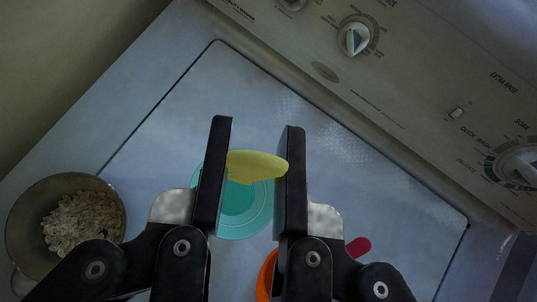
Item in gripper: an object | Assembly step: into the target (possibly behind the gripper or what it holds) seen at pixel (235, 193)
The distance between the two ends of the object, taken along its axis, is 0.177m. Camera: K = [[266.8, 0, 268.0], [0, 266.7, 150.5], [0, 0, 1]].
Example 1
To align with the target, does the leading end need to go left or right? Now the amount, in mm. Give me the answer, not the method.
8.6 mm left
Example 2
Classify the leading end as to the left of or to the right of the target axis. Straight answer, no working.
Right
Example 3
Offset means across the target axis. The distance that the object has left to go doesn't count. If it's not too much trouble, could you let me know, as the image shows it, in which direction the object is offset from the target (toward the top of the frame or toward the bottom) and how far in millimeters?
Toward the top of the frame, 8.1 mm
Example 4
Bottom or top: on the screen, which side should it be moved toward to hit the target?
bottom
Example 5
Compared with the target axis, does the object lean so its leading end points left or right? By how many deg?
0.8° right
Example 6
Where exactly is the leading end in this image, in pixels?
(244, 184)
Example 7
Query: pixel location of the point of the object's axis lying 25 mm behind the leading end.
(246, 183)
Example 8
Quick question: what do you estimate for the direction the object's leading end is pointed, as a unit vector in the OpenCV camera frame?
[-0.13, 0.16, 0.98]
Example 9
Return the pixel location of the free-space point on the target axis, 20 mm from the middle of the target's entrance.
(235, 192)
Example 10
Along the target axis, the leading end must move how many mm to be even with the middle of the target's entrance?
Unclear when looking along the axis: probably 0 to 16 mm. A side view would settle it.
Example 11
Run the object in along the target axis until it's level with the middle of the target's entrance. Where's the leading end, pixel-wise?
(244, 184)
